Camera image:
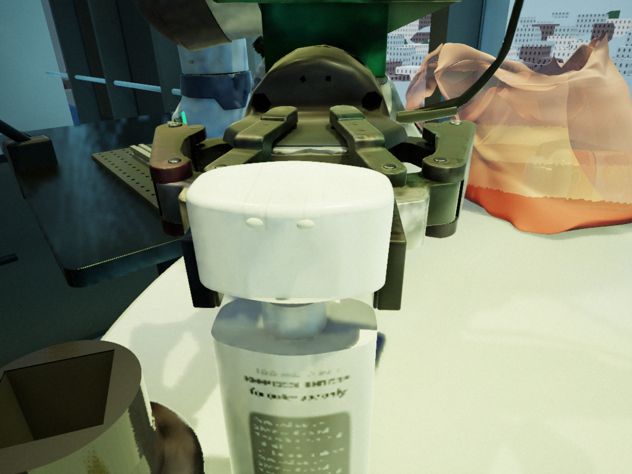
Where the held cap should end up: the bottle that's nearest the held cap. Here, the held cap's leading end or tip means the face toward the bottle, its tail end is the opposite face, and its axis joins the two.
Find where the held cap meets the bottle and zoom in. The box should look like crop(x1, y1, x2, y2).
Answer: crop(130, 130, 440, 440)
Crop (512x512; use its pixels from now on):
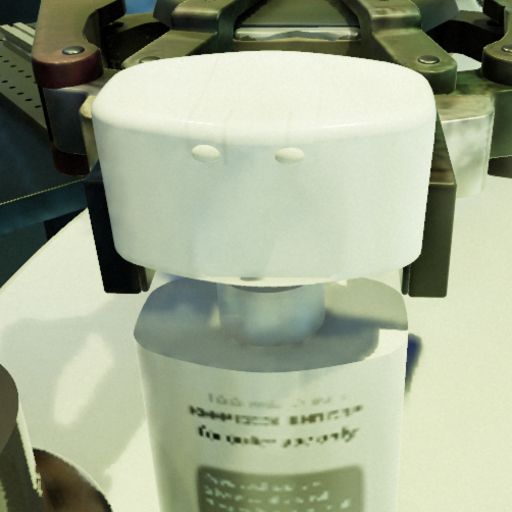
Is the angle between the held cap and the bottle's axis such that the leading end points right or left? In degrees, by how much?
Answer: 0°
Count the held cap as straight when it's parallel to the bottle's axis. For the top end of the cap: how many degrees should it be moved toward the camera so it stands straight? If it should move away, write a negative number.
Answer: -3°
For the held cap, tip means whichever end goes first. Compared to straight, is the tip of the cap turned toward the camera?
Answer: No
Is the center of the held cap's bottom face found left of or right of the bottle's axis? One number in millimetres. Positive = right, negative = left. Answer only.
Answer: 0
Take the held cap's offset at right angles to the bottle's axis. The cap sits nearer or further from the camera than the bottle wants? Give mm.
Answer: Nearer, 4 mm.
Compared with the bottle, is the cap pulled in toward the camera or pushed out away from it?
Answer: Pulled in
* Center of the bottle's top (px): (270, 261)
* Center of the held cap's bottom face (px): (270, 226)
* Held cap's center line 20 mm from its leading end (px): (265, 106)
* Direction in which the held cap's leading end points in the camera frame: [0.01, 0.88, 0.48]
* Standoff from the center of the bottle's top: 9 mm
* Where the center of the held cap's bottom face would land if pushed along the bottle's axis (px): (272, 276)
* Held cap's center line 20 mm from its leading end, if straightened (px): (264, 103)
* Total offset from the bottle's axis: 4 mm
